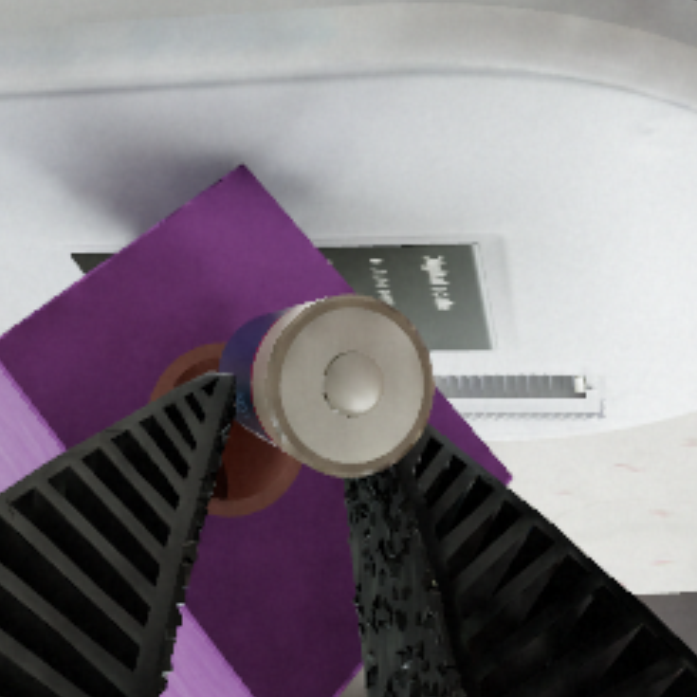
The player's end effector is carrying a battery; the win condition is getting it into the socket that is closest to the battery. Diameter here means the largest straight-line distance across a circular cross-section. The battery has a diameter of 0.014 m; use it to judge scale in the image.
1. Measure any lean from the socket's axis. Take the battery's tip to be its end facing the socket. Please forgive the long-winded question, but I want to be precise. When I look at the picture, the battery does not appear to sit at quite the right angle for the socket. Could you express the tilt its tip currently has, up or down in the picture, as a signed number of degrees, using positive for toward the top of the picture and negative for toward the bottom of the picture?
+20.6°

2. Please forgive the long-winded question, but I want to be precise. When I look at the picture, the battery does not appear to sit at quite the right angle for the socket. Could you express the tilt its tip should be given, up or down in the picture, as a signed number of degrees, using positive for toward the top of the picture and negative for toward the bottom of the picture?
-20.6°

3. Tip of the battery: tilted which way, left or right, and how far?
9.5° to the right

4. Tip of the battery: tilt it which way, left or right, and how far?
9.5° to the left

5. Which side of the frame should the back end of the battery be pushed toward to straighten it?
Right
